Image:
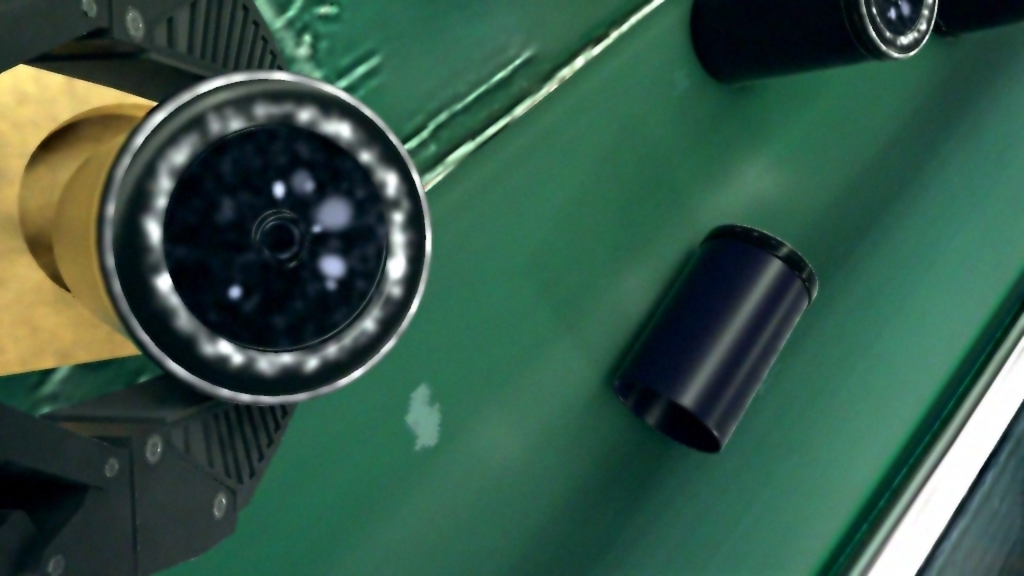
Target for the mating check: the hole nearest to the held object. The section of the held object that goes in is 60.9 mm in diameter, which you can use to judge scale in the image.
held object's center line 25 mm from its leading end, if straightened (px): [192, 238]

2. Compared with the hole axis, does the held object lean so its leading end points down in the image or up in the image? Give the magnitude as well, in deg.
1° down
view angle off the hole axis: 9°
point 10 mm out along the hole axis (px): [147, 209]
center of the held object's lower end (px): [173, 236]
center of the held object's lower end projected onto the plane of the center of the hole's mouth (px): [162, 236]

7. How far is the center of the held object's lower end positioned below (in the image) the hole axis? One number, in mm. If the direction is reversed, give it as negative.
8

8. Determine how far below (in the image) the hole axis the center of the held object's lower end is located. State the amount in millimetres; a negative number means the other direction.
8
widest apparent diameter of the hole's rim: 231 px
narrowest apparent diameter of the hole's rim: 210 px
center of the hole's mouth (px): [141, 210]
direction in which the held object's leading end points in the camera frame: [-0.57, -0.06, 0.82]
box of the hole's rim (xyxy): [18, 103, 247, 314]
